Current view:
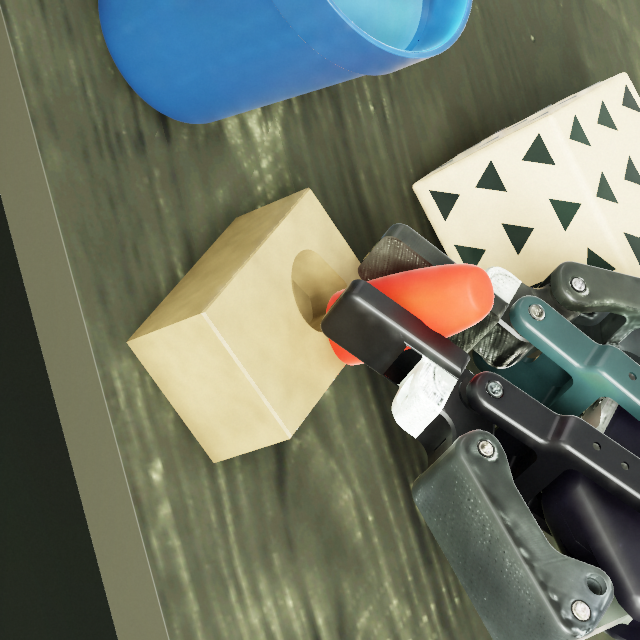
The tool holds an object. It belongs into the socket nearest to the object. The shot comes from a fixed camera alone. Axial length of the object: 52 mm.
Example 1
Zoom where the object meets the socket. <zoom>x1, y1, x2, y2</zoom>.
<zoom>270, 180, 560, 470</zoom>
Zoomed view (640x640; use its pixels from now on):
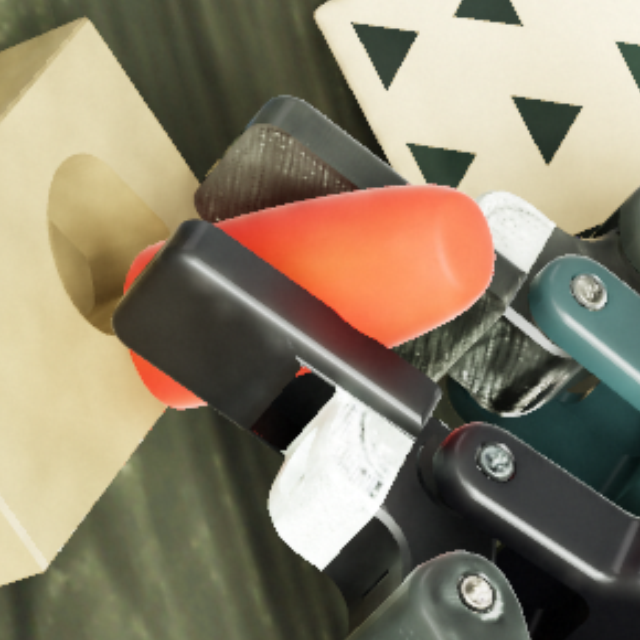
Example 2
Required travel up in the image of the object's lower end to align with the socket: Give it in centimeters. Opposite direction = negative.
+1.26
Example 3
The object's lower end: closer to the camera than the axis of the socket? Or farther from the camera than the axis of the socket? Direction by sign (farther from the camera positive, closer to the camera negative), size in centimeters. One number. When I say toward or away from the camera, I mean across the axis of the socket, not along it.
+0.59
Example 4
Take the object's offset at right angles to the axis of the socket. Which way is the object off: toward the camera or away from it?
Away from the camera, 5.9 mm.
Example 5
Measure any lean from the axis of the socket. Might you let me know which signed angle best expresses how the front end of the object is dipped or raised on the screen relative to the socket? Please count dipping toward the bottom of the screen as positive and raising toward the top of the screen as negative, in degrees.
-2°
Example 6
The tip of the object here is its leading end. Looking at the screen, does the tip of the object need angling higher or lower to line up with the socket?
Lower
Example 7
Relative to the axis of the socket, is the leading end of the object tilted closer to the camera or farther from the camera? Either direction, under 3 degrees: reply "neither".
Farther
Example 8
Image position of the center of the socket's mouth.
[109, 245]
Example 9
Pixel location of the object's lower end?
[179, 327]
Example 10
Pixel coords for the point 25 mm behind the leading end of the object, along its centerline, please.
[320, 286]
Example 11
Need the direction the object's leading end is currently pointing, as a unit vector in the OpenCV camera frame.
[-0.68, 0.20, 0.71]
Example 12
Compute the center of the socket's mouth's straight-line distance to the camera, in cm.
59.8 cm
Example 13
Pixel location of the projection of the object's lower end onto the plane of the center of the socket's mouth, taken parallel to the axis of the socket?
[172, 329]
